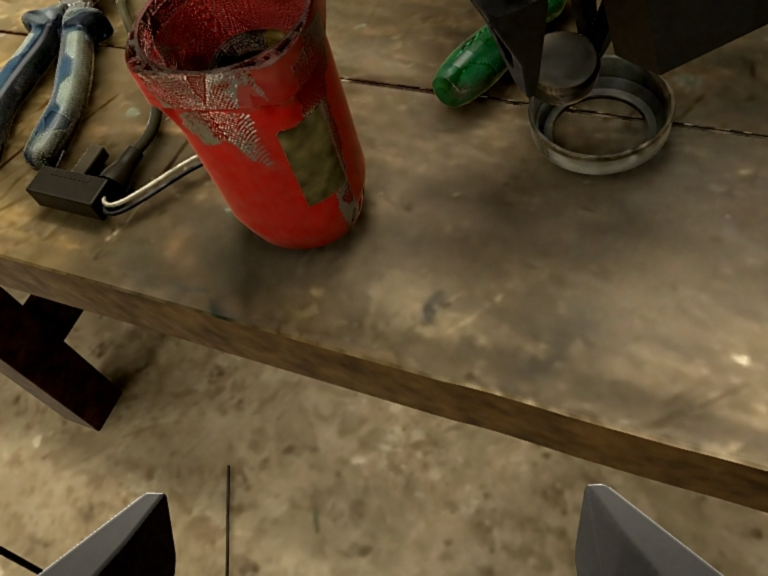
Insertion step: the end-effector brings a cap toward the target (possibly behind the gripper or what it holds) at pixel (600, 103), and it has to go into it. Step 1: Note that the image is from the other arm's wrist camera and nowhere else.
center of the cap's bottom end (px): [560, 74]
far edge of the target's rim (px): [600, 56]
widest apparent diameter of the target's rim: 139 px
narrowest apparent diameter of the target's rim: 97 px
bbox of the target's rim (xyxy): [532, 56, 671, 154]
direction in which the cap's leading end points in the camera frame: [0.15, 0.33, 0.93]
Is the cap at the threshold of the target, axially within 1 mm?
no
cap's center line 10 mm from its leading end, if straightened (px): [560, 57]
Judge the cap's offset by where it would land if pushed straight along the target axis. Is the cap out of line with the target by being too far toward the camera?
No
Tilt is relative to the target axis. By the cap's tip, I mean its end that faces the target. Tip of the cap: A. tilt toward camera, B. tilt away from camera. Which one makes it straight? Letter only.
A
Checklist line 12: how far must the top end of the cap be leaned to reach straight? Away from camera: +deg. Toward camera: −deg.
13°
